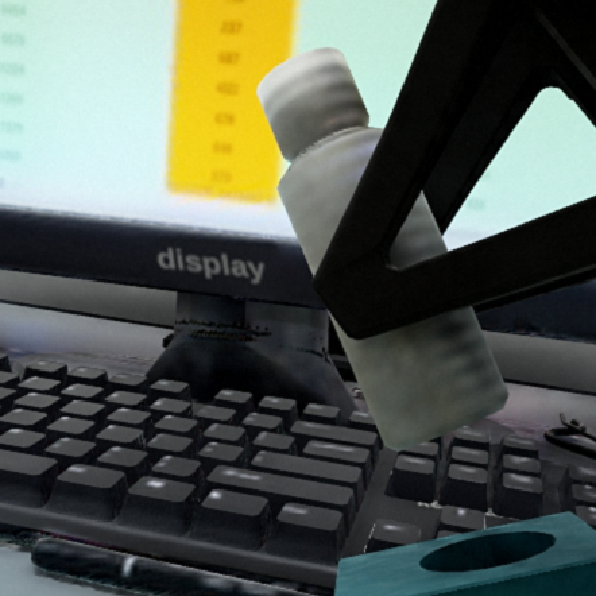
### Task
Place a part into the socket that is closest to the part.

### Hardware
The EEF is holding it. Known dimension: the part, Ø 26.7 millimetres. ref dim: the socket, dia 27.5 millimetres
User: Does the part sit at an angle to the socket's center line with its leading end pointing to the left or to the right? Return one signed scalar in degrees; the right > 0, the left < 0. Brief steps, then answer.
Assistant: Leading end at (449, 429)
50 mm back along its center line: (354, 203)
If it were straight, that would be at (396, 185)
The difference has a component of 45.4 px to the left
At about 5.01 px/mm, that's 45.4 / 5.01 = 9.1 mm
Its back end leans asin(9.1 / 50) = 10° that way, so its leading end points to the right
Final answer: 10

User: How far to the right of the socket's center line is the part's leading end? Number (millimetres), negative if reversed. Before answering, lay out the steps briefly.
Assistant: Leading end at (449, 429), socket at (486, 550)
Gap along the axis ≈ 25.7 mm
Pushed straight in, it lands at (476, 552)
Its miss has a component of 9.9 px to the left
Scale that way ≈ 4.99 px/mm
Offset = 9.9 / 4.99 = 2.0 mm
Final answer: -2.0

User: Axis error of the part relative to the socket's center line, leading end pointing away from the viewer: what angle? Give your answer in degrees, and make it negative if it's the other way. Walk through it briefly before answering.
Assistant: If it were straight, the part would be seen about 84° from end-on
It's seen about 88° from end-on
Its back end leans 88 - 84 = 4° away from the viewer, so its leading end points toward the viewer
Final answer: -4
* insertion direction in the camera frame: [0.22, 0.97, 0.06]
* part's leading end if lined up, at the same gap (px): (459, 427)
